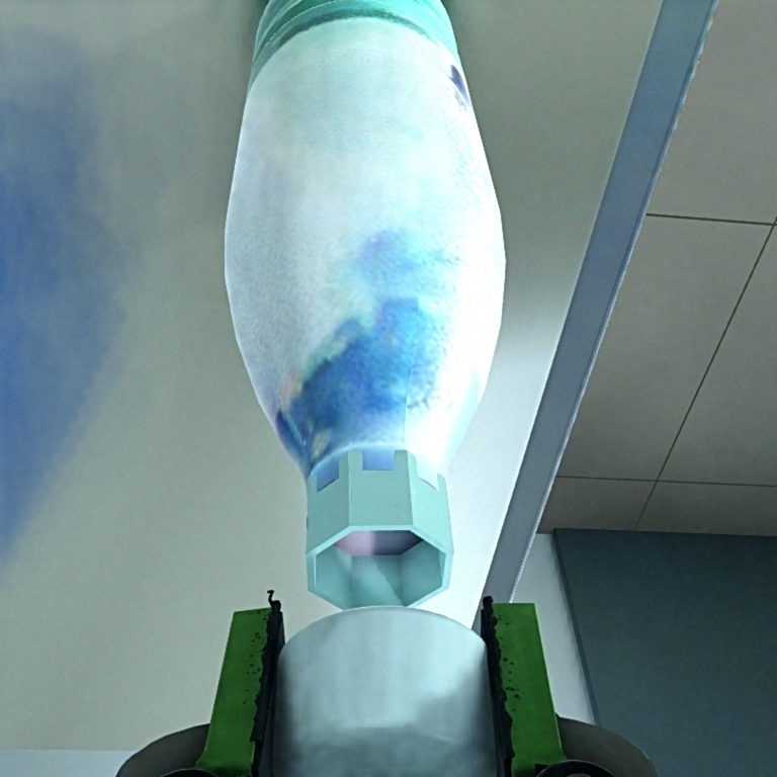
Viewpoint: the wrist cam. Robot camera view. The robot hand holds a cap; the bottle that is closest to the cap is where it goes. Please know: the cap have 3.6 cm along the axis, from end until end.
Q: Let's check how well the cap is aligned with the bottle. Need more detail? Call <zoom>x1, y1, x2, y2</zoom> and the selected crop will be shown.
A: <zoom>180, 317, 640, 777</zoom>
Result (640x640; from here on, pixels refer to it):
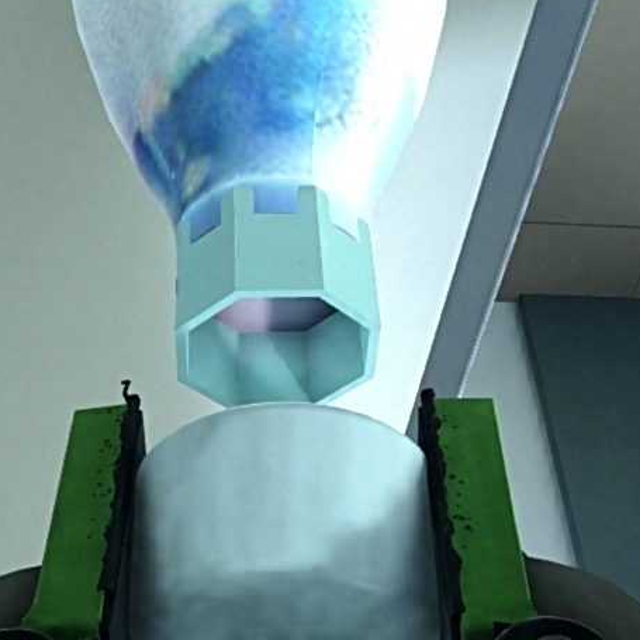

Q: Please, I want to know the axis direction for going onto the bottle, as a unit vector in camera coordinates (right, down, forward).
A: [-0.05, -0.67, 0.74]

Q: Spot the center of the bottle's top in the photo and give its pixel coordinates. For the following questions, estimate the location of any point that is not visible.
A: [277, 354]

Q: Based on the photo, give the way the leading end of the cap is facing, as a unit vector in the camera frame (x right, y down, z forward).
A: [-0.01, -0.68, 0.74]

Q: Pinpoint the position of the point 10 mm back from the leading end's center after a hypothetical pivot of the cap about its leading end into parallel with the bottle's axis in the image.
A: [288, 562]

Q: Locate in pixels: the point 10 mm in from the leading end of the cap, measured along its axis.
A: [285, 562]

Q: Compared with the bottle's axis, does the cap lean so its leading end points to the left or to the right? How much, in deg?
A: 2 degrees right

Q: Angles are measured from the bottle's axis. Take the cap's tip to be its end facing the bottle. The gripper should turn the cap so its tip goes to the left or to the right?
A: So the tip goes to the left.

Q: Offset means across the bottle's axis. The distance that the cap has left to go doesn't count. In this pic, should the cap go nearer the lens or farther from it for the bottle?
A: Farther

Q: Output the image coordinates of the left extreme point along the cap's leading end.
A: [136, 484]

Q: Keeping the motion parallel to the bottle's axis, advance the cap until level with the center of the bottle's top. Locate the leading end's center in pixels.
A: [277, 313]

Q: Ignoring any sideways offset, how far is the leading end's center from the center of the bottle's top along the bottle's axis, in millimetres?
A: 24.5 mm

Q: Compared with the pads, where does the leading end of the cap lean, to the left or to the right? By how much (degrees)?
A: 0 degrees

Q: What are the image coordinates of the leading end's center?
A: [285, 481]
